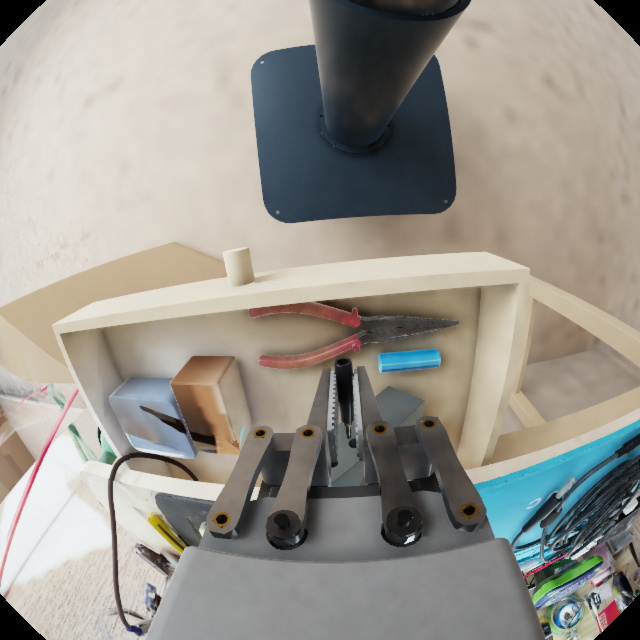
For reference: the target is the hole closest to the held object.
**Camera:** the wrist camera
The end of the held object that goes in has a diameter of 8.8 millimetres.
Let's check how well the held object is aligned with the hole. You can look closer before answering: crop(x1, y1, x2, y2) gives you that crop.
crop(280, 370, 380, 470)
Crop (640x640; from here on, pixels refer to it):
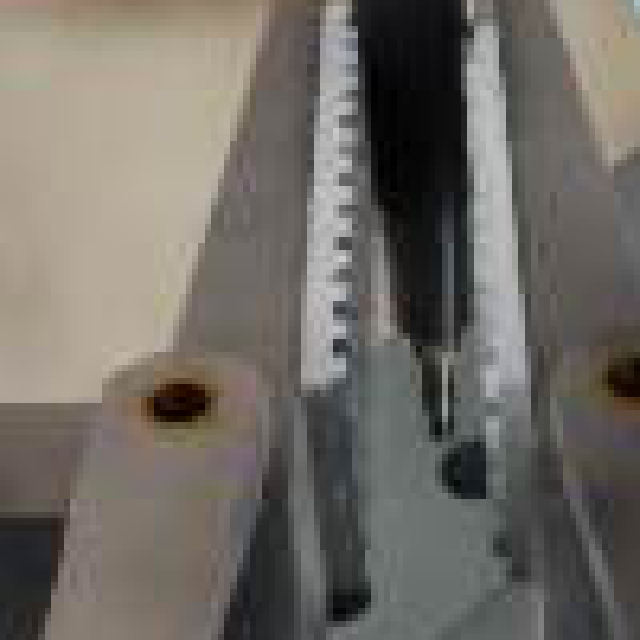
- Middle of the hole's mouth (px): (482, 468)
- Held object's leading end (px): (442, 438)
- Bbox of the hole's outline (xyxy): [437, 438, 527, 500]
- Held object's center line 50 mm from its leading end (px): (412, 55)
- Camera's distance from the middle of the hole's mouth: 20.2 cm
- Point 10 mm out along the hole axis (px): (478, 402)
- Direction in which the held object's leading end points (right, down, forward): [0.11, 0.92, 0.37]
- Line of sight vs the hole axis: 43.9 deg
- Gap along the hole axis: 2.2 mm
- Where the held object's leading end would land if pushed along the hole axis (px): (443, 452)
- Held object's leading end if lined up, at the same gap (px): (481, 454)
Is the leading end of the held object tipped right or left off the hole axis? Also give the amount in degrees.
Left, 0.3 deg
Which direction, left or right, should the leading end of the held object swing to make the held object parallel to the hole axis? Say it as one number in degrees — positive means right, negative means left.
0.3
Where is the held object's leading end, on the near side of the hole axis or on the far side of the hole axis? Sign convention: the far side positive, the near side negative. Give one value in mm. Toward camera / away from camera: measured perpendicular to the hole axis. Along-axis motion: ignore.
3.0
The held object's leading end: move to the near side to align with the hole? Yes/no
Yes
